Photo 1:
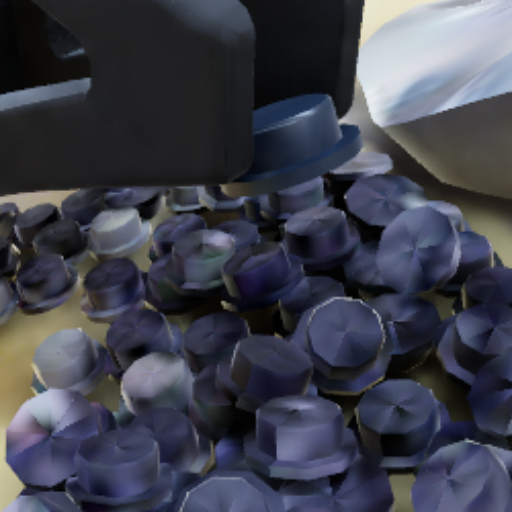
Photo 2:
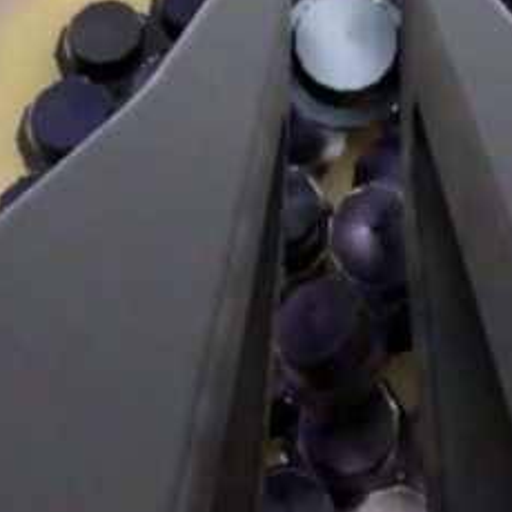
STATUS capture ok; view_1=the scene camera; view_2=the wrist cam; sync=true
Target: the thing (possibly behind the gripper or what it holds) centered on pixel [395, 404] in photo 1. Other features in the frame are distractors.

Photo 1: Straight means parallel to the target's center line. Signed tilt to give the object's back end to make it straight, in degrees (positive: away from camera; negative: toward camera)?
-10°
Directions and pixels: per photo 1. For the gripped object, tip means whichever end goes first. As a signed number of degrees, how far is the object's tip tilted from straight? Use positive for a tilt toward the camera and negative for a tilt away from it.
+10°
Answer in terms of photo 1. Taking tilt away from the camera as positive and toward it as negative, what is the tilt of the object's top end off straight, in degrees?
+10°
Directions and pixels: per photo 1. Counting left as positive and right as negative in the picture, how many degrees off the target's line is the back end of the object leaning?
8°
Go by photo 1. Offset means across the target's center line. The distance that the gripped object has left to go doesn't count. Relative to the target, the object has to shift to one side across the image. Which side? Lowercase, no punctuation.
right
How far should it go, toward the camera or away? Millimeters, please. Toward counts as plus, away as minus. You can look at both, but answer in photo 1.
-1.6 mm
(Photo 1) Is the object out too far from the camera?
No
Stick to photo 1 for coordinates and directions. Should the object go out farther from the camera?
Yes
